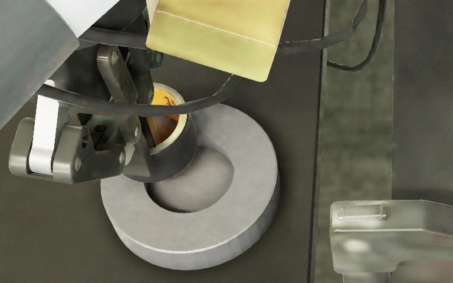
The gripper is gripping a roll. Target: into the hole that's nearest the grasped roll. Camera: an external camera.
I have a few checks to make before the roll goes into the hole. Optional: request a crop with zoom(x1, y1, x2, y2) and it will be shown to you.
zoom(40, 0, 310, 270)
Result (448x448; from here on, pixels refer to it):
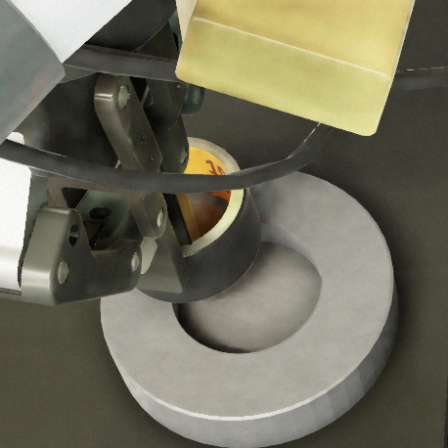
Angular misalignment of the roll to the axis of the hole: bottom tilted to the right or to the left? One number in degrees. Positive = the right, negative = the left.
1
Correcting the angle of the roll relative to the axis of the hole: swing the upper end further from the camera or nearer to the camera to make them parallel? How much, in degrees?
1° nearer
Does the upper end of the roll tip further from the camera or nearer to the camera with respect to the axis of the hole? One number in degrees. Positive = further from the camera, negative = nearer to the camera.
1
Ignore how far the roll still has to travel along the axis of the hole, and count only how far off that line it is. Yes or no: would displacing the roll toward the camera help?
Yes
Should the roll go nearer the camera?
Yes
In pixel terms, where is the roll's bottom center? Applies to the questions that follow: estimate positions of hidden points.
[189, 241]
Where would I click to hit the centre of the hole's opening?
[245, 286]
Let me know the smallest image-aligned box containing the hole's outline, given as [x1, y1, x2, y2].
[170, 223, 321, 353]
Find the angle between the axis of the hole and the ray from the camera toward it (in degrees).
34
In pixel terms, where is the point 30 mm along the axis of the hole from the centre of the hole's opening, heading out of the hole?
[228, 232]
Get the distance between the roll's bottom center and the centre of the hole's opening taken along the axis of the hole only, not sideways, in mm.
1.5
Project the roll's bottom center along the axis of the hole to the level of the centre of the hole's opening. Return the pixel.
[190, 243]
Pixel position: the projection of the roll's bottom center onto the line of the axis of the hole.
[244, 283]
